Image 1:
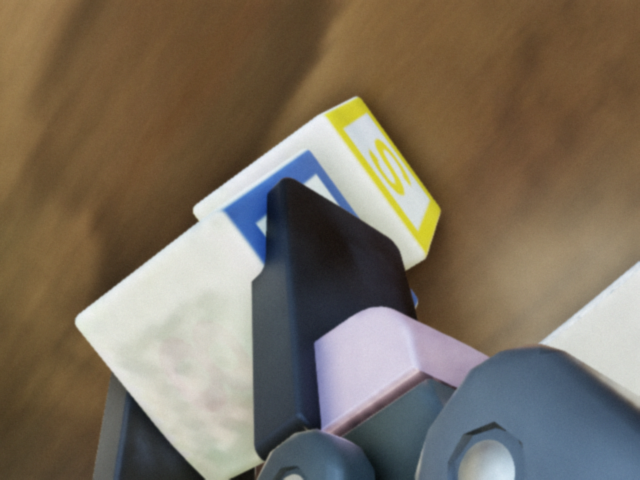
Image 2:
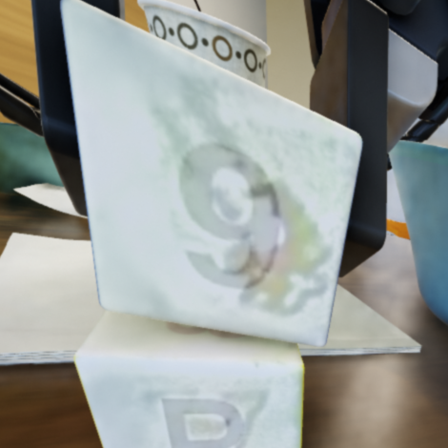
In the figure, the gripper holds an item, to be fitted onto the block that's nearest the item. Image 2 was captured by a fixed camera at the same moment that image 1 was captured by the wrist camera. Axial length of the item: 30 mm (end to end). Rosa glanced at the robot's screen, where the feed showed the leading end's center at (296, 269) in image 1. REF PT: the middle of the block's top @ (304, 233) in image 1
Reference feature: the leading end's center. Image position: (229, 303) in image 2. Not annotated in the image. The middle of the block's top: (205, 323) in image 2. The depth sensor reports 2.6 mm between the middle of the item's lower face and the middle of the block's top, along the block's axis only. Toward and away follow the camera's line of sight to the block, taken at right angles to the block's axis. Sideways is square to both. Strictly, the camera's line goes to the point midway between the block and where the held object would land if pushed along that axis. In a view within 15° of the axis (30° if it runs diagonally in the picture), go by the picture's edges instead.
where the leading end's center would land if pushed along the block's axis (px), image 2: (230, 317)
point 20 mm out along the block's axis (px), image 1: (267, 272)

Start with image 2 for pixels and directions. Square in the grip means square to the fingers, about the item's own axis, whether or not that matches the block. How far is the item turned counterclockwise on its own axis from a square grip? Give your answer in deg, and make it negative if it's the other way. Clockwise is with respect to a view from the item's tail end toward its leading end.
-7.6
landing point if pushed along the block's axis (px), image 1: (300, 264)

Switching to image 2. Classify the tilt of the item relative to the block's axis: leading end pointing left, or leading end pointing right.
left
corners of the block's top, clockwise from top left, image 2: (116, 288), (287, 304), (305, 364), (65, 356)

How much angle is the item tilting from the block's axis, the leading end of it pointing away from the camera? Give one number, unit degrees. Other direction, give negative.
-0.5
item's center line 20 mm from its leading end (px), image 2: (235, 174)
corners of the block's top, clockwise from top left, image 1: (188, 210), (320, 107), (429, 257), (290, 345)
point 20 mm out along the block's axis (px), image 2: (185, 186)

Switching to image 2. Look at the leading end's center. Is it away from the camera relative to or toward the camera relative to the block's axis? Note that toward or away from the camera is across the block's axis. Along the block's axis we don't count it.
away

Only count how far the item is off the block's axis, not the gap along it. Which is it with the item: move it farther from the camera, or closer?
Move it closer to the camera, 3.6 mm.
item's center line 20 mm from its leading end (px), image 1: (246, 326)

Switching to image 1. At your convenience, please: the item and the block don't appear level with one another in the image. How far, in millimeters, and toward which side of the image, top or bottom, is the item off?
Toward the bottom, 5.5 mm

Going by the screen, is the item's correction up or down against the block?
The correction is up on the screen.
